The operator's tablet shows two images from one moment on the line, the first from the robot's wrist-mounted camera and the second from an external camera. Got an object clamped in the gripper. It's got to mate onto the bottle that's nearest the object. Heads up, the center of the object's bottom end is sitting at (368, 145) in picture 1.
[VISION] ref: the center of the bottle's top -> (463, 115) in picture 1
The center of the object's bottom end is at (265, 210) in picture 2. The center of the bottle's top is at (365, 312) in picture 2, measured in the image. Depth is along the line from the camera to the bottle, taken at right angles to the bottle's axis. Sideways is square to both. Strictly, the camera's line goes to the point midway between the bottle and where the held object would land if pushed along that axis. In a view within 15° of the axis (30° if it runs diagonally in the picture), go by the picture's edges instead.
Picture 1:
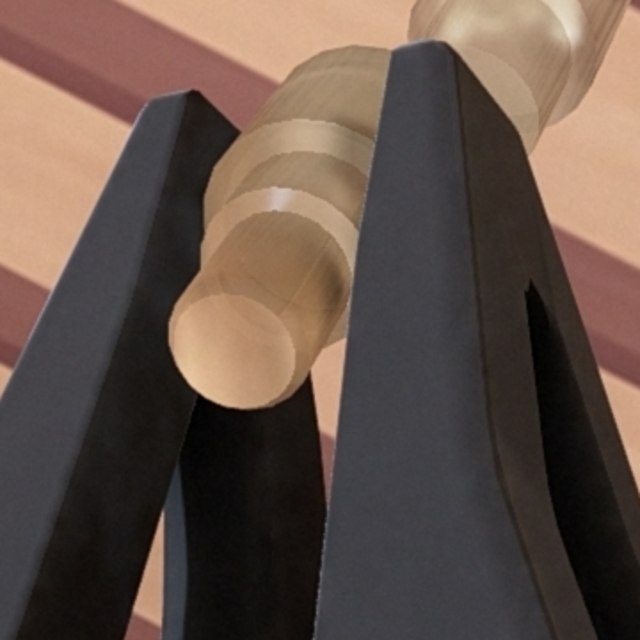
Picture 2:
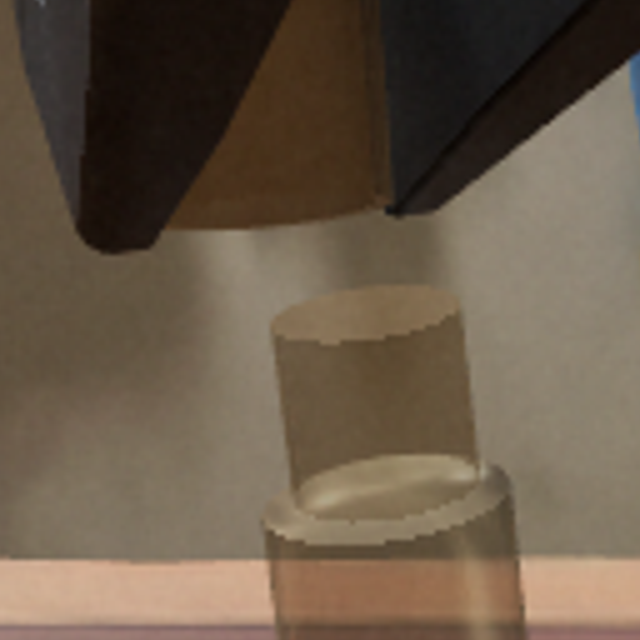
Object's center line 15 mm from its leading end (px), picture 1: (305, 241)
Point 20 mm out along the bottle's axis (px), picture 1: (376, 267)
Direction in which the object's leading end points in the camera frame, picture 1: [0.21, -0.33, 0.92]
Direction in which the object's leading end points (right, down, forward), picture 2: [0.06, 0.99, 0.12]
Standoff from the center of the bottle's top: 0.64 cm
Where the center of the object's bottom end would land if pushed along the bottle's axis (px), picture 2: (279, 322)
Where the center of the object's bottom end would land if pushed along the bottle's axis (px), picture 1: (395, 102)
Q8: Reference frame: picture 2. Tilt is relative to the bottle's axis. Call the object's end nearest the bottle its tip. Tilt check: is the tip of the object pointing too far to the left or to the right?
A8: left
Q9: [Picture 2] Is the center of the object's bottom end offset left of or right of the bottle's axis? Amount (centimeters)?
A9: 0.47 cm left
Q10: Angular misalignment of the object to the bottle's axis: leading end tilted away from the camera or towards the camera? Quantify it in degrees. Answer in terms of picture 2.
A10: 6° towards
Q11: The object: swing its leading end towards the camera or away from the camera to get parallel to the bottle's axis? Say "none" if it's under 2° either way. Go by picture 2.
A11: Away
